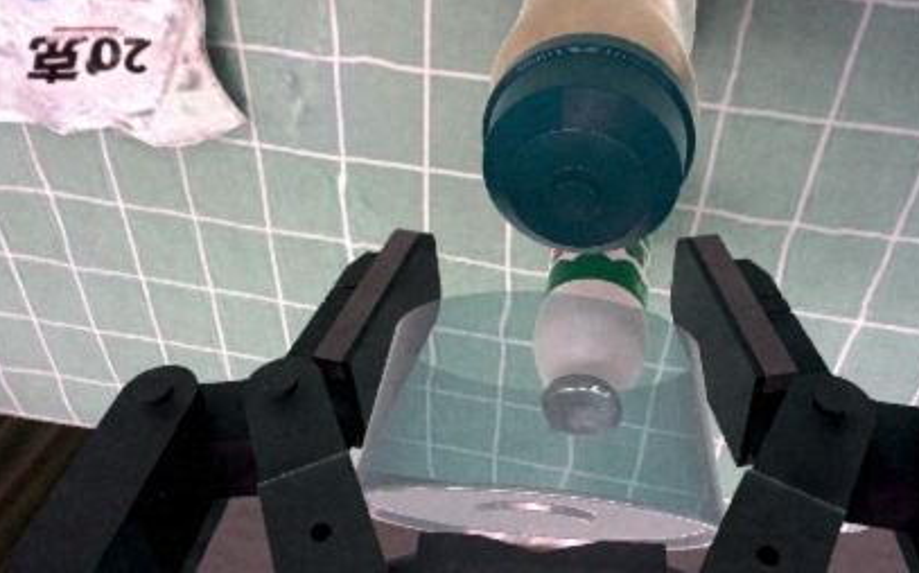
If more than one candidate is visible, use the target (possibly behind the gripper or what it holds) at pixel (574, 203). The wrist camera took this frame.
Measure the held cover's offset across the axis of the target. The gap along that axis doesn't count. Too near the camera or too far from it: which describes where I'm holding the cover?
Too near the camera.
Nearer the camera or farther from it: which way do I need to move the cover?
Farther from it.
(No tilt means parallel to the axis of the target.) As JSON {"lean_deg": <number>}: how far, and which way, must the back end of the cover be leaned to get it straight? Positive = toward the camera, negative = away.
{"lean_deg": 25}
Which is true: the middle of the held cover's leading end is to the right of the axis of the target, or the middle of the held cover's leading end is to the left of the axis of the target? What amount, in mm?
Left, 0.5 mm
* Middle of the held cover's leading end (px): (545, 349)
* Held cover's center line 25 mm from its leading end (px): (534, 515)
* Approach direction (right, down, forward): [0.18, -0.58, 0.79]
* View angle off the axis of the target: 36 deg
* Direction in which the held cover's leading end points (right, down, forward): [0.09, -0.88, 0.47]
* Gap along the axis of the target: 43.0 mm
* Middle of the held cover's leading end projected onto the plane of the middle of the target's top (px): (573, 196)
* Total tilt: 26 deg
